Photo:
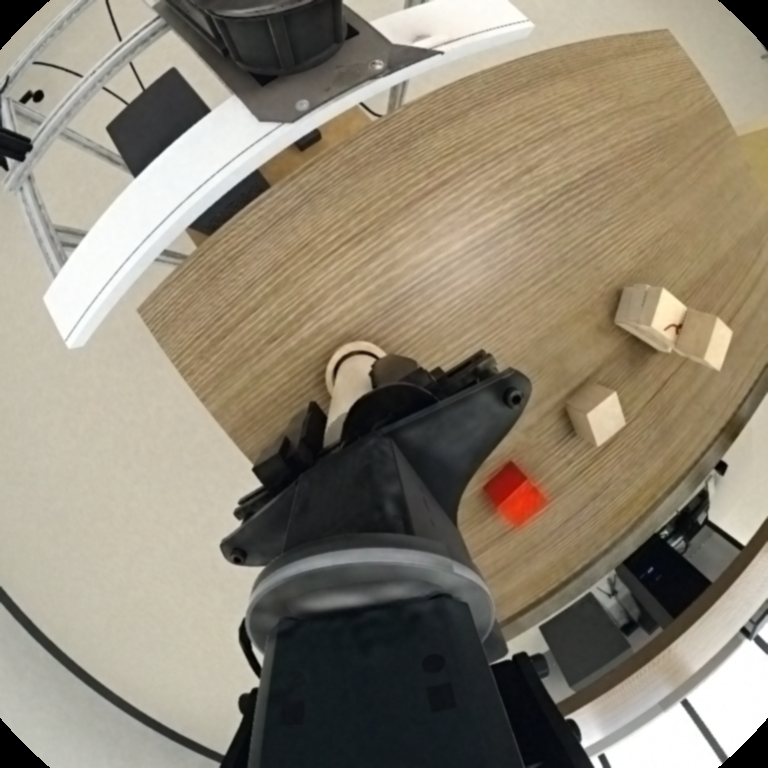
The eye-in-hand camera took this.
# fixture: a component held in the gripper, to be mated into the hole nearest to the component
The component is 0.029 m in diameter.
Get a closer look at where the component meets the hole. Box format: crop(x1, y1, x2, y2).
crop(310, 320, 420, 430)
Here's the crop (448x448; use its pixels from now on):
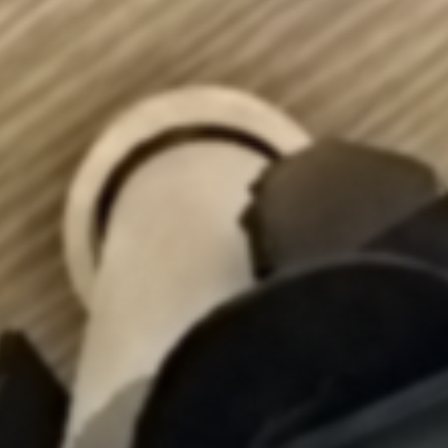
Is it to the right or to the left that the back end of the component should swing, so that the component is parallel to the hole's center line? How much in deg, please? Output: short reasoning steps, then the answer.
Leading end at (208, 240)
20 mm back along its center line: (210, 279)
If it were straight, that would be at (208, 271)
The difference has a component of 2.1 px to the right
At about 7.71 px/mm, that's 2.1 / 7.71 = 0.3 mm
Its back end leans asin(0.3 / 20) = 1° that way, so its leading end points to the left
Answer: 1° left
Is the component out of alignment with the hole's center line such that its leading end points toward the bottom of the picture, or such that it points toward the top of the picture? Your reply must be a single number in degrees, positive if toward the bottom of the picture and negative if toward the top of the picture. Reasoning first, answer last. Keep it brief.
Leading end at (208, 240)
20 mm back along its center line: (210, 279)
If it were straight, that would be at (208, 271)
The difference has a component of 8.8 px toward the bottom of the picture
At about 7.51 px/mm, that's 8.8 / 7.51 = 1.2 mm
Its back end leans asin(1.2 / 20) = 3° that way, so its leading end points toward the top of the picture
Answer: -3
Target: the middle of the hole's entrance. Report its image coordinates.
(203, 236)
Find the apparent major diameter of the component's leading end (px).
202
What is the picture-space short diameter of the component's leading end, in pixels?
194
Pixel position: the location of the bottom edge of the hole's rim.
(205, 346)
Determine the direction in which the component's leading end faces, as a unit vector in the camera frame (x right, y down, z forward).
[-0.08, -0.27, 0.96]
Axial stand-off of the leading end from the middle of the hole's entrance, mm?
Unclear when looking along the axis: probably 0 to 11 mm. A look from the side would help.
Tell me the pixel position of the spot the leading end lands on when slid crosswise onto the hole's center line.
(203, 239)
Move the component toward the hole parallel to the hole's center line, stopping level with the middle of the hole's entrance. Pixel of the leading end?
(208, 237)
